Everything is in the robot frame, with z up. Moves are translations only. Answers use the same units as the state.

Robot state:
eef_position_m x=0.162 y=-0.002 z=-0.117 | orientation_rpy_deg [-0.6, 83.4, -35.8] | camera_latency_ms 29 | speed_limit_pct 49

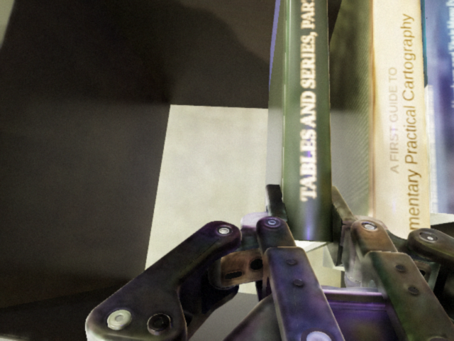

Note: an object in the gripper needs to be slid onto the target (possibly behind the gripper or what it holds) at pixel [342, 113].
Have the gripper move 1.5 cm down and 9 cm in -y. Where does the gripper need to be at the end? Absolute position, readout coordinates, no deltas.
x=0.162 y=-0.092 z=-0.132
